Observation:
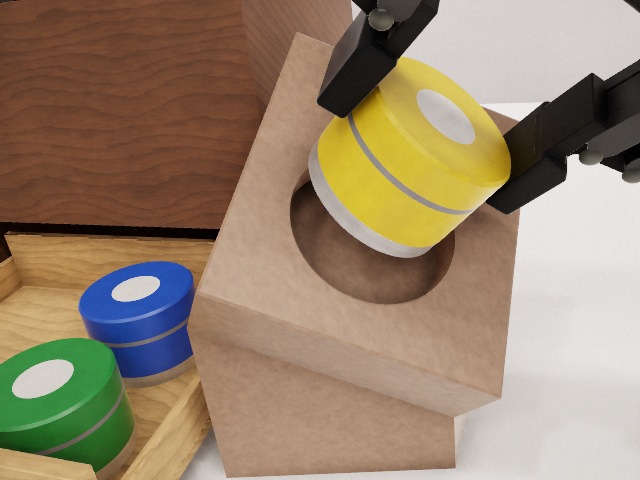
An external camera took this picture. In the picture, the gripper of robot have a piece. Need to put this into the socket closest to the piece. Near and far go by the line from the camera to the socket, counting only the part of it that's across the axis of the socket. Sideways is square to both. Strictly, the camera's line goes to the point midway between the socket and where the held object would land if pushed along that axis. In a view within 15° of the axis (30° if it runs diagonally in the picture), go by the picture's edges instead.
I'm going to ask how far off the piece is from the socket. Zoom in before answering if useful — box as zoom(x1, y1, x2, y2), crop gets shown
zoom(180, 10, 560, 390)
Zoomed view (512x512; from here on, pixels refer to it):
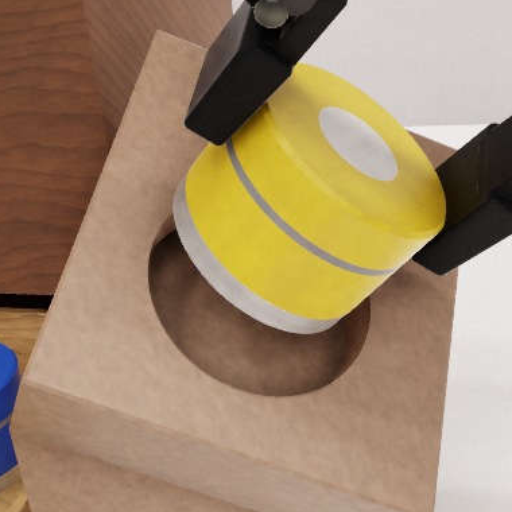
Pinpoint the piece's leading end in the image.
[262, 248]
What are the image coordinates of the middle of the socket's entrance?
[262, 285]
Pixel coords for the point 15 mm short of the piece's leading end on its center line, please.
[312, 192]
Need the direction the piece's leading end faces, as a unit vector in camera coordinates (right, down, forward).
[-0.52, 0.57, 0.63]
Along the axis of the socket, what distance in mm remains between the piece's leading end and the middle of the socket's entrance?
6.9 mm
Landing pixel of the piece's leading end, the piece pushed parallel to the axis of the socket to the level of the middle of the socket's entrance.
[249, 266]
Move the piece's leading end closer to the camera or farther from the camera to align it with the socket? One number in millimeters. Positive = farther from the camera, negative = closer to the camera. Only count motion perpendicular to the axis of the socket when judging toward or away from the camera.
-1.8
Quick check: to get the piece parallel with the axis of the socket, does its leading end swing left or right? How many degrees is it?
6.5 degrees right
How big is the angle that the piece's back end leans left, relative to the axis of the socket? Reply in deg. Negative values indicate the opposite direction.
-6.5
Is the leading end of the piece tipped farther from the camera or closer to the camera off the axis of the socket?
closer
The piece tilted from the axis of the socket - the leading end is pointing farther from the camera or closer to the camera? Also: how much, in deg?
20.4 degrees closer
